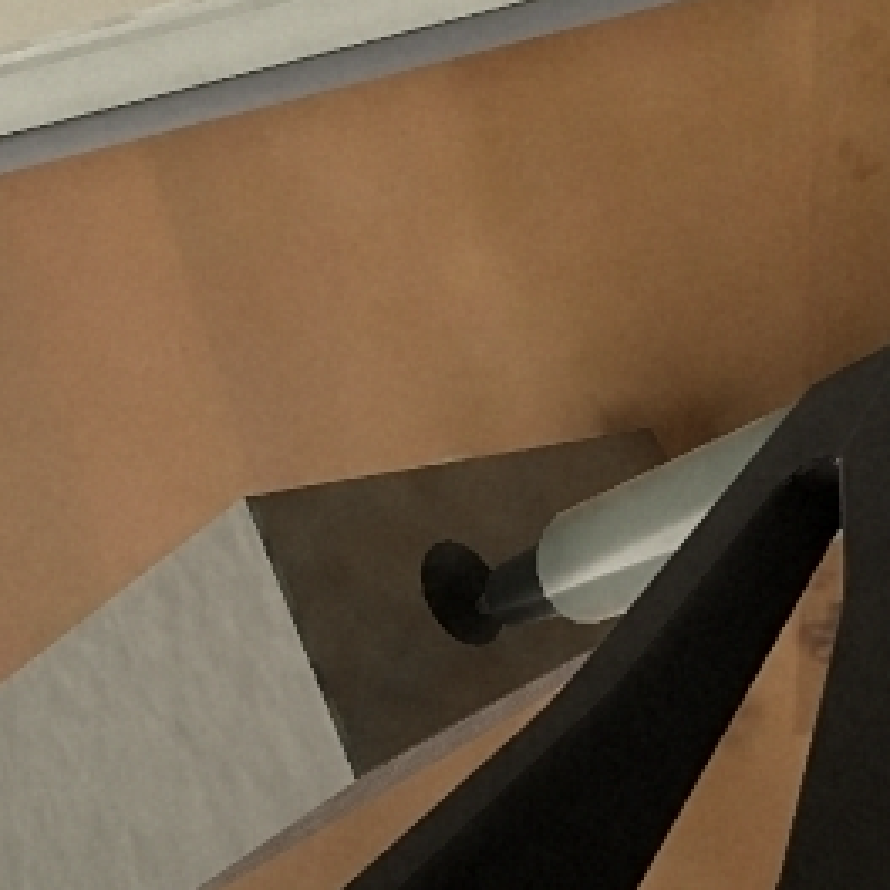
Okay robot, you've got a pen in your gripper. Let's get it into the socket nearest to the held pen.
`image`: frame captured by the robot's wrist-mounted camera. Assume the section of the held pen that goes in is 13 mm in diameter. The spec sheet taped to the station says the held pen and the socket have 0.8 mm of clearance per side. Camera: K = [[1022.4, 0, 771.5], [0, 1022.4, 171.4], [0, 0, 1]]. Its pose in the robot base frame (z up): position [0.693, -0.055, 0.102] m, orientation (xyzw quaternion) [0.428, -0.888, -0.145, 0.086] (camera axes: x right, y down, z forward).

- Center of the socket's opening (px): (463, 591)
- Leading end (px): (481, 605)
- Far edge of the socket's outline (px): (492, 572)
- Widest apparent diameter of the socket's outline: 112 px
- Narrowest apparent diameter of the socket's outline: 72 px
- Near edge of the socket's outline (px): (431, 613)
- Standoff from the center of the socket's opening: 1.5 mm
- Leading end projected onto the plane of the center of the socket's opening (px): (472, 611)
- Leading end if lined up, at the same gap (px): (471, 586)
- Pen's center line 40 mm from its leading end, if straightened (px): (715, 441)

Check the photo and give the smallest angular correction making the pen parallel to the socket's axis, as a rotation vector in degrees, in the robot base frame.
[24, 0, -4]

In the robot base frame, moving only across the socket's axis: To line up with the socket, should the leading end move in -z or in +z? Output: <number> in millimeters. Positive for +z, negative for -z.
-1.6

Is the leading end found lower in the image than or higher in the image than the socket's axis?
Lower

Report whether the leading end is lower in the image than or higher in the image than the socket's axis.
Lower

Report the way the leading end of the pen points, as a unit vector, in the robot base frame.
[-0.08, 0.91, -0.41]

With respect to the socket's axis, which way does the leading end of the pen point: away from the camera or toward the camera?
Away

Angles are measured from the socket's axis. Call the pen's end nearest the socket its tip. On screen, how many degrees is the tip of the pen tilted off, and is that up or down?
7°, up

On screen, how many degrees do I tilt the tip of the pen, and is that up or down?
7°, down

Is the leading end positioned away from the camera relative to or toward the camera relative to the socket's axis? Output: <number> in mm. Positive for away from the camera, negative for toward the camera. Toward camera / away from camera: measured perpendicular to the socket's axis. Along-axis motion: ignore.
-0.4
